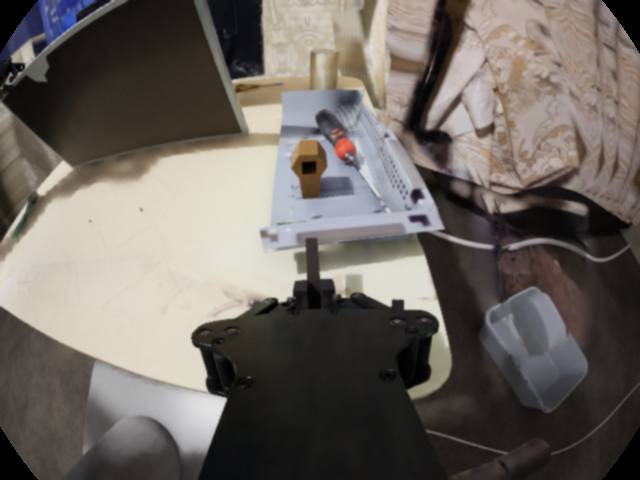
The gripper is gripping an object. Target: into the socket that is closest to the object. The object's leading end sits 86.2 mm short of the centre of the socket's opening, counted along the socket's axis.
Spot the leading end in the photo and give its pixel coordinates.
(311, 241)

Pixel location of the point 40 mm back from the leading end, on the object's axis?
(313, 299)

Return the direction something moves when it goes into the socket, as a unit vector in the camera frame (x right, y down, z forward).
[-0.03, -0.78, 0.63]

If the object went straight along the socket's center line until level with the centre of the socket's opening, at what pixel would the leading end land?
(311, 166)

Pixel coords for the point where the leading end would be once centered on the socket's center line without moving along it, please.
(308, 242)

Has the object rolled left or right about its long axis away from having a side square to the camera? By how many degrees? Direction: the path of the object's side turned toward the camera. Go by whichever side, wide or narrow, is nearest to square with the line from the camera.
Hard to tell from this view: somewhere between 15° left and 15° right. I'd look again from closer, or from another side.

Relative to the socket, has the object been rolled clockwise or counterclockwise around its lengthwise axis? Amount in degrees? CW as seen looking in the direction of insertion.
Can't tell exactly from this view: probably between 4° clockwise and 26° counterclockwise. A closer look or another angle would help.

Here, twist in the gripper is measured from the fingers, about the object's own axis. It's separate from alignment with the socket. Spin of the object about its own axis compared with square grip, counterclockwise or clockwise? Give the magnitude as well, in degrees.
Hard to tell from this view: somewhere between 14° clockwise and 16° counterclockwise. I'd look again from closer, or from another side.

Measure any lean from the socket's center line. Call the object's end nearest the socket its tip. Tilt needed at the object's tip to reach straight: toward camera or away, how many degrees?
Away, 9°

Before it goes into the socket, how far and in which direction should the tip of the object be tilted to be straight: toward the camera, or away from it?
9° away from the camera

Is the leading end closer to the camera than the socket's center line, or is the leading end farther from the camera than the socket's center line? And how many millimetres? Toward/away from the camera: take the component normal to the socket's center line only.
closer, 1.8 mm

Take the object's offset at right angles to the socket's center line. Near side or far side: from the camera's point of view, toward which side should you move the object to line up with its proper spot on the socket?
Far side
